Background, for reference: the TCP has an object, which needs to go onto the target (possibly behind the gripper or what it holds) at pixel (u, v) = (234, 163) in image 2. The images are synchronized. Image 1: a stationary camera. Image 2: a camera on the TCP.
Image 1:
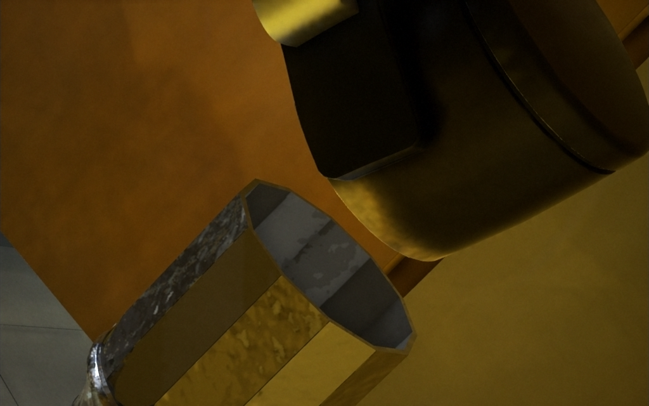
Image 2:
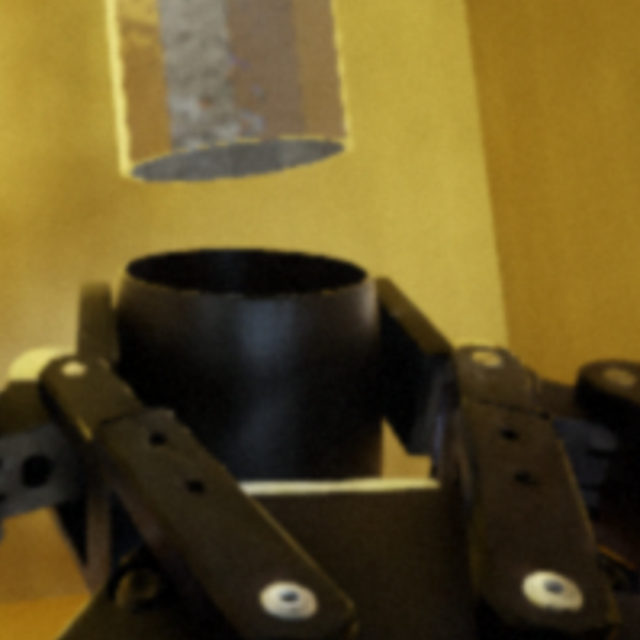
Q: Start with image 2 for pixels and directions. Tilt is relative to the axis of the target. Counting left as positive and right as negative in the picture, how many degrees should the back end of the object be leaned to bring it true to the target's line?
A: -7°
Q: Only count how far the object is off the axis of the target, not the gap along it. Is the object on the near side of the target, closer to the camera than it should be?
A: Yes
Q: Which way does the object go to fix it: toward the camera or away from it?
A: Away from the camera, 10 mm.
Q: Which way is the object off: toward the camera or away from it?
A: Toward the camera, 10 mm.
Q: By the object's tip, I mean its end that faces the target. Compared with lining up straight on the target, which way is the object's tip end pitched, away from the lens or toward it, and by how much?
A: Toward the lens, 13°
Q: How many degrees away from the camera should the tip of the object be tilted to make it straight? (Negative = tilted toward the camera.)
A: 13°
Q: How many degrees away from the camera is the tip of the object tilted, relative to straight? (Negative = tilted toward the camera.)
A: -13°
